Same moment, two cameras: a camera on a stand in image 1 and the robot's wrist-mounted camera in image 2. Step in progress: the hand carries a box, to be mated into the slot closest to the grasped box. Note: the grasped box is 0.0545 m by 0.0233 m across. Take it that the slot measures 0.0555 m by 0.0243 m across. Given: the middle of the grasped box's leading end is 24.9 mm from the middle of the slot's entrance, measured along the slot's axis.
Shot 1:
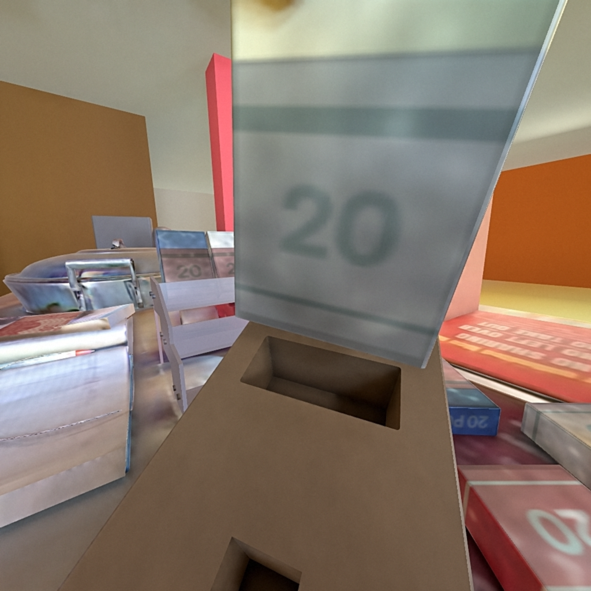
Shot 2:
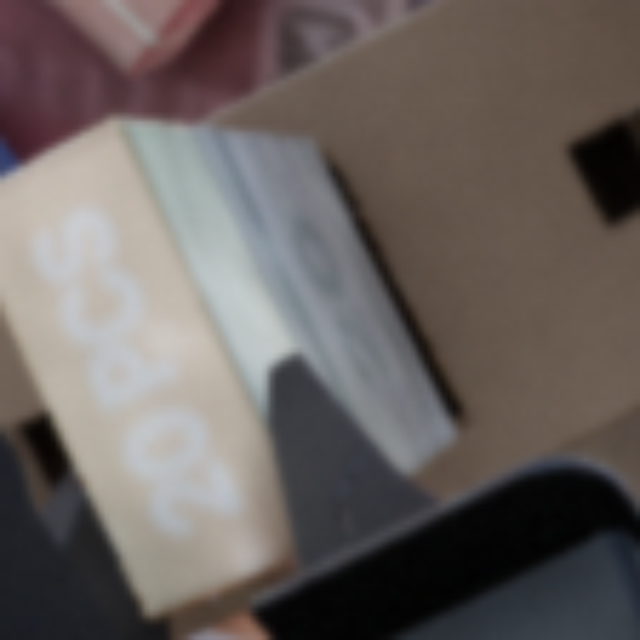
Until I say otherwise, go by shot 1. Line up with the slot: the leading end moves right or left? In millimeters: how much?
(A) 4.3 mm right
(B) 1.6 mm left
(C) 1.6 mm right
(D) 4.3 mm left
B
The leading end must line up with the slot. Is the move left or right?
left
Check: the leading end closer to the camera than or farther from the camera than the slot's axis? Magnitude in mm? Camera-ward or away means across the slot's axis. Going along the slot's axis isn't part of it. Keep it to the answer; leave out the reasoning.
farther, 2.0 mm
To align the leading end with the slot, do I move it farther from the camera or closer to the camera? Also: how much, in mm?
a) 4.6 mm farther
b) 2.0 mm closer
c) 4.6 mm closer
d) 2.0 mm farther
b
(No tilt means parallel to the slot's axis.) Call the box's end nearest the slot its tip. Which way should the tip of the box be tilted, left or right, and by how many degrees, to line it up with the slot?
Right, 5 degrees
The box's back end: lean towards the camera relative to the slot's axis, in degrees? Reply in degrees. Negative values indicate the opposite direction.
-13
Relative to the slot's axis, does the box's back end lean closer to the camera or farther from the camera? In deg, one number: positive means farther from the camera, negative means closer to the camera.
+13
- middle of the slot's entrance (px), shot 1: (321,374)
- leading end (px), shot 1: (328,321)
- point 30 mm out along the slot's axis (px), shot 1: (324,313)
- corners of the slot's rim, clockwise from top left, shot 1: (266,335), (401,367), (400,430), (238,381)
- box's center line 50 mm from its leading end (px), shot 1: (359,136)
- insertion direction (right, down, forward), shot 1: [0.03, 0.80, 0.60]
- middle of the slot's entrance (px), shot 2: (340,317)
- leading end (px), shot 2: (322,318)
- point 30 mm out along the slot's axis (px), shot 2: (337,318)
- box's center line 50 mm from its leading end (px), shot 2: (226,345)
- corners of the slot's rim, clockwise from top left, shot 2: (208,209), (330,147), (474,423), (350,486)
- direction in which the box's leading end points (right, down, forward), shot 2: [0.28, 0.14, 0.95]
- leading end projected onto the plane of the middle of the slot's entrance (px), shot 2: (326,317)
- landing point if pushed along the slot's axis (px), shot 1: (325,370)
